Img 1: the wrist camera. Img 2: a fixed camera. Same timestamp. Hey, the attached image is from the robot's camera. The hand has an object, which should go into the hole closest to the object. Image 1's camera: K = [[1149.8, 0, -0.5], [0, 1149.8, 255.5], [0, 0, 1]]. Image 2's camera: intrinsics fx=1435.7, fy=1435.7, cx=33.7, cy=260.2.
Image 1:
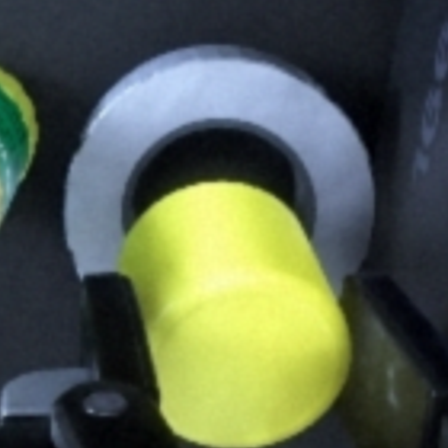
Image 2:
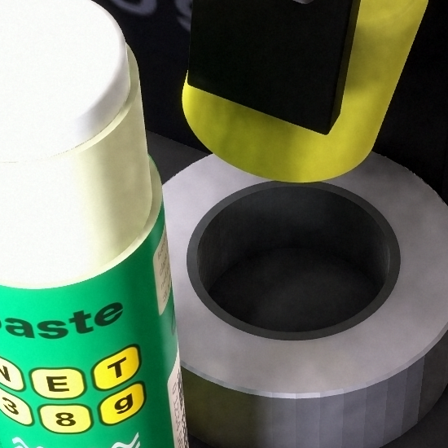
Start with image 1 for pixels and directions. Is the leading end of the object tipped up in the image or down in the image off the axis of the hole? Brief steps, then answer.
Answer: Leading end at [212, 267]
20 mm back along its center line: [233, 333]
If it were straight, that would be at [219, 307]
The difference has a component of 25.9 px down in the image
At about 6.4 px/mm, that's 25.9 / 6.4 = 4.0 mm
Its back end leans asin(4.0 / 20) = 12° that way, so its leading end points up in the image
Final answer: Up
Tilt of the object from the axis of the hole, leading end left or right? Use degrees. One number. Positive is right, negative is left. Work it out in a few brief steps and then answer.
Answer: Leading end at [212, 267]
20 mm back along its center line: [233, 333]
If it were straight, that would be at [219, 307]
The difference has a component of 16.0 px right
At about 6.91 px/mm, that's 16.0 / 6.91 = 2.3 mm
Its back end leans asin(2.3 / 20) = 7° that way, so its leading end points left
Final answer: -7
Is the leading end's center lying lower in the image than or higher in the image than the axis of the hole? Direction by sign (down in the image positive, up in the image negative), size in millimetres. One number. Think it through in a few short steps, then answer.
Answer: Leading end at [212, 267], hole at [217, 213]
Gap along the axis ≈ 37.9 mm
Pushed straight in, it lands at [202, 208]
Its miss has a component of 4.3 px up in the image
Scale that way ≈ 4.99 px/mm
Offset = 4.3 / 4.99 = 0.9 mm
Final answer: -0.9
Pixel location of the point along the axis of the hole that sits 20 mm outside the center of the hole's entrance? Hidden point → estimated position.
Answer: [223, 241]
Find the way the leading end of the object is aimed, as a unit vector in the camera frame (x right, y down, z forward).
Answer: [0.01, -0.48, 0.88]
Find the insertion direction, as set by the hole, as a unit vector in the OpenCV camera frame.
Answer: [0.12, -0.29, 0.95]
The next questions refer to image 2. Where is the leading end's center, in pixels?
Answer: [279, 111]
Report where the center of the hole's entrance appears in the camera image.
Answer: [292, 256]
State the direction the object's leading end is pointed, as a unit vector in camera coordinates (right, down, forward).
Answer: [-0.10, 0.64, 0.76]
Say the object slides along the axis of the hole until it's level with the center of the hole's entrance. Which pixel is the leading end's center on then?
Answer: [280, 266]
